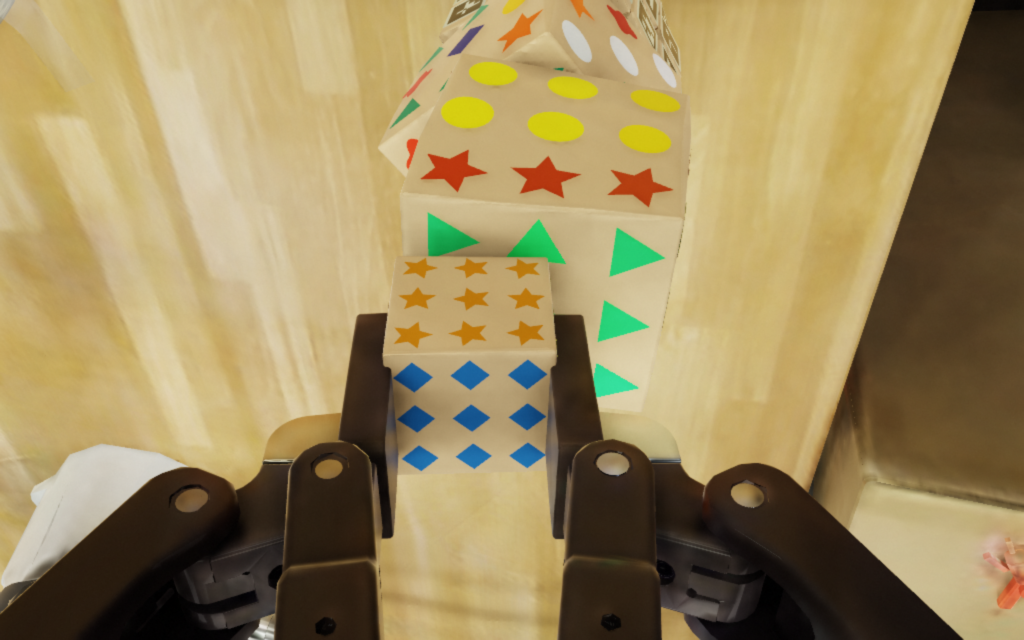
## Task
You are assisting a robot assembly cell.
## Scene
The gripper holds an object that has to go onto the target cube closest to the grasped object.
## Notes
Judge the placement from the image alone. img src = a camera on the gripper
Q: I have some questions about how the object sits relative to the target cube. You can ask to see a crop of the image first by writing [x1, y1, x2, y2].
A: [340, 0, 970, 630]
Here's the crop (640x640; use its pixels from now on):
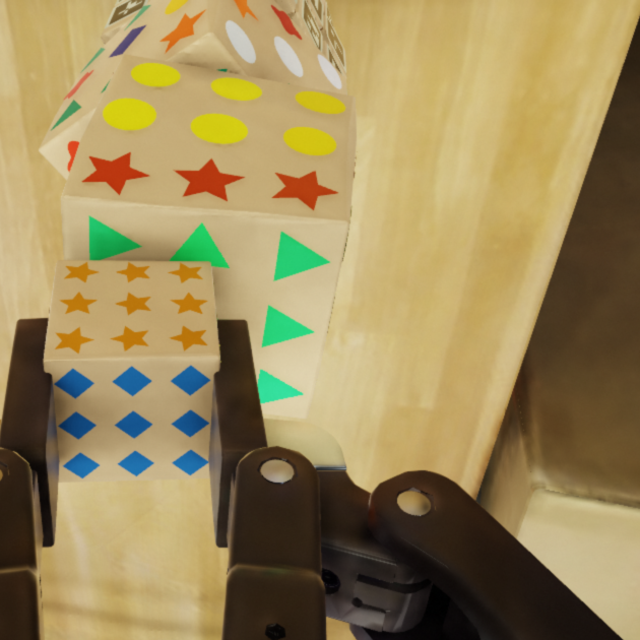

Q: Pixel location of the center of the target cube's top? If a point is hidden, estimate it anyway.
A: (194, 319)

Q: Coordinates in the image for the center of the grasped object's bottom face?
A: (134, 320)

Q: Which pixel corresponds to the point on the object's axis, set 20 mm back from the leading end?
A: (134, 385)

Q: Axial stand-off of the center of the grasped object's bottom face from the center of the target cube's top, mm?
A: 6 mm

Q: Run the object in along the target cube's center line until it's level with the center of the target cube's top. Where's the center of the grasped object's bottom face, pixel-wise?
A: (139, 299)

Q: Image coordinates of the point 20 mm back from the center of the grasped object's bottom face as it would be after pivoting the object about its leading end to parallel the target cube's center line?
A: (116, 392)

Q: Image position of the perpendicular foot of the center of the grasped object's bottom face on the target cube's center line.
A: (190, 340)

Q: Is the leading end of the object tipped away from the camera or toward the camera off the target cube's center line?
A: away

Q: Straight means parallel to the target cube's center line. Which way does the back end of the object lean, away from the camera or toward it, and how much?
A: Toward the camera, 7 degrees.

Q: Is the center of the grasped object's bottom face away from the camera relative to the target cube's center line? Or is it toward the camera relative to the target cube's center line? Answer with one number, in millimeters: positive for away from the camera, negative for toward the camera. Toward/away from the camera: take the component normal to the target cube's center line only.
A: -2

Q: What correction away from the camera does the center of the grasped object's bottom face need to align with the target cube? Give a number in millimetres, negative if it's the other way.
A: 2

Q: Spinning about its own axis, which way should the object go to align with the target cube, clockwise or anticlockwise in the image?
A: It should go clockwise.

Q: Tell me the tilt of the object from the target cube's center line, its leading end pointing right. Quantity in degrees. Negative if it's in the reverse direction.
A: -9
